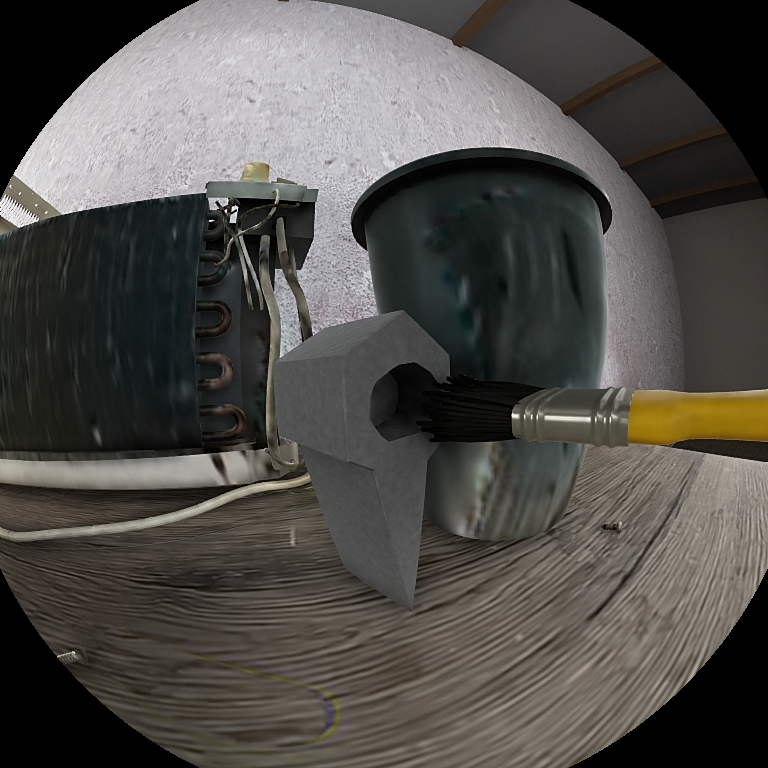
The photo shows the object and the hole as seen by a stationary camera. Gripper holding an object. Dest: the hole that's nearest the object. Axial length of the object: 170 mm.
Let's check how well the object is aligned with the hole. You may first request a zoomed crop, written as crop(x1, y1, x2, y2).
crop(318, 200, 768, 650)
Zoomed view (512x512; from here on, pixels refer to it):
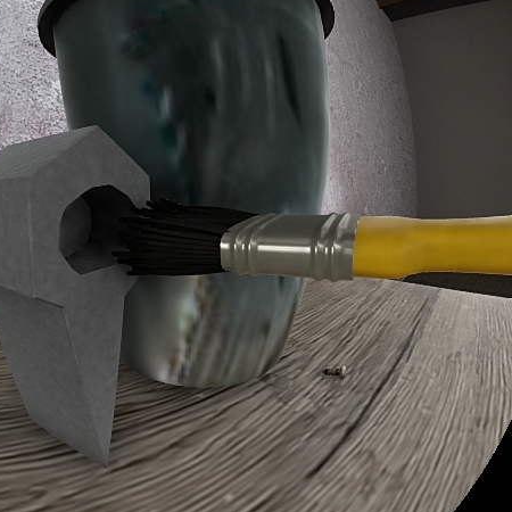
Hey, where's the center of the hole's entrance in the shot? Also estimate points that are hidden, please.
(102, 227)
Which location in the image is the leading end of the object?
(144, 235)
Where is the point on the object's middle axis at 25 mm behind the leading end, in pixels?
(222, 239)
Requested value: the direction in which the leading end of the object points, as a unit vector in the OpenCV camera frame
[-0.61, 0.02, 0.79]
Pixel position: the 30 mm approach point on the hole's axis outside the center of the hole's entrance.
(216, 234)
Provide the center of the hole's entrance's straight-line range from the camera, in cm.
8.3 cm
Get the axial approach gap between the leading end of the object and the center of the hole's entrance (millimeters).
1
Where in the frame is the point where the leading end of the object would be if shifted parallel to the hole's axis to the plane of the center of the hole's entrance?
(140, 235)
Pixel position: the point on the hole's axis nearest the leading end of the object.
(107, 227)
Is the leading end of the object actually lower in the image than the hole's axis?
Yes
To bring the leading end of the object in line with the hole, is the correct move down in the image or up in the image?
Up
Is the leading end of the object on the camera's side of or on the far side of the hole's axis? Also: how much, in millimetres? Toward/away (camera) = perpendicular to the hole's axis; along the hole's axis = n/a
16 mm to the far side
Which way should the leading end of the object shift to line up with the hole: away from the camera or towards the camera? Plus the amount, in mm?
16 mm towards
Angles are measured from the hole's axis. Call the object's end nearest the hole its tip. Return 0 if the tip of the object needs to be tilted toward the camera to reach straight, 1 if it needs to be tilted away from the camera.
0
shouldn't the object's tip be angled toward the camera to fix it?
yes
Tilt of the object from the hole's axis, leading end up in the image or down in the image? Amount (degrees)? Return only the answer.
1° down
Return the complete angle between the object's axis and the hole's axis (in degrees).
6
